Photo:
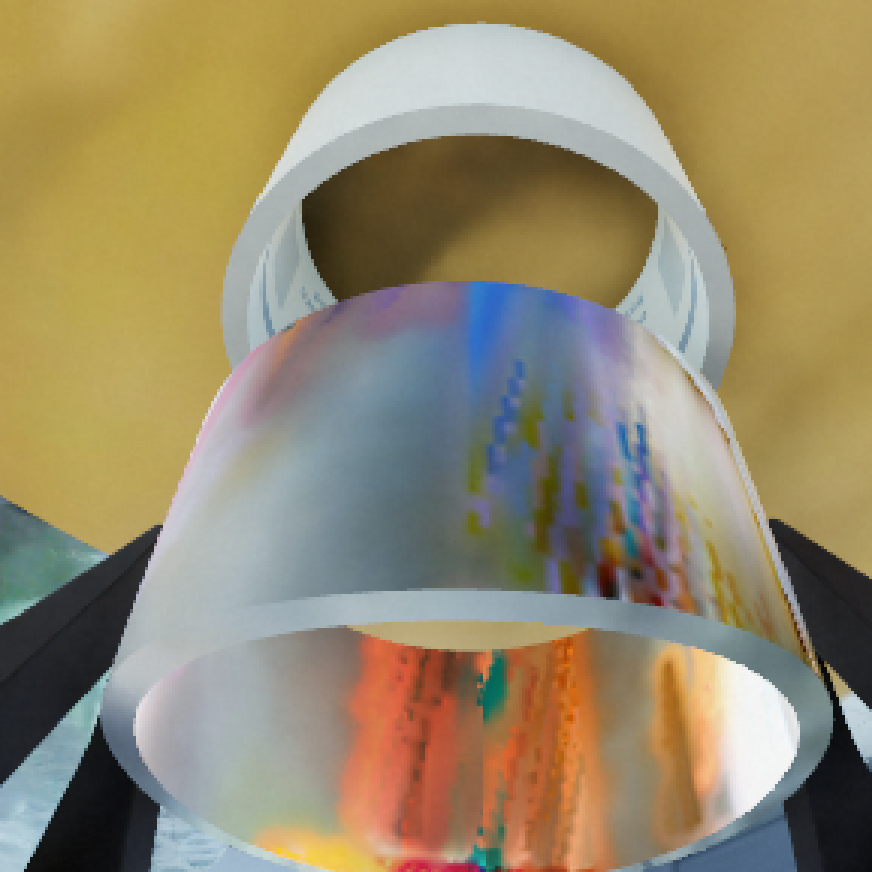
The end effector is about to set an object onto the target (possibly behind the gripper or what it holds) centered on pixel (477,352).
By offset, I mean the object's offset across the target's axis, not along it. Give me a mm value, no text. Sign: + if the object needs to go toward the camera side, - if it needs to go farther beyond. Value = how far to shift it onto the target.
15.1
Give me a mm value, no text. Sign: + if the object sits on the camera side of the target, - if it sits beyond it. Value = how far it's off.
-15.1
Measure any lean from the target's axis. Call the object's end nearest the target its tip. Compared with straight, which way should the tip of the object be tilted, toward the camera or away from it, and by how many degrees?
Toward the camera, 2°
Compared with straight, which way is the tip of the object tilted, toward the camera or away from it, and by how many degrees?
Away from the camera, 2°
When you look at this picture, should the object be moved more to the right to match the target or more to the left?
right
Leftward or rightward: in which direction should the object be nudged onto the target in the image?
Rightward
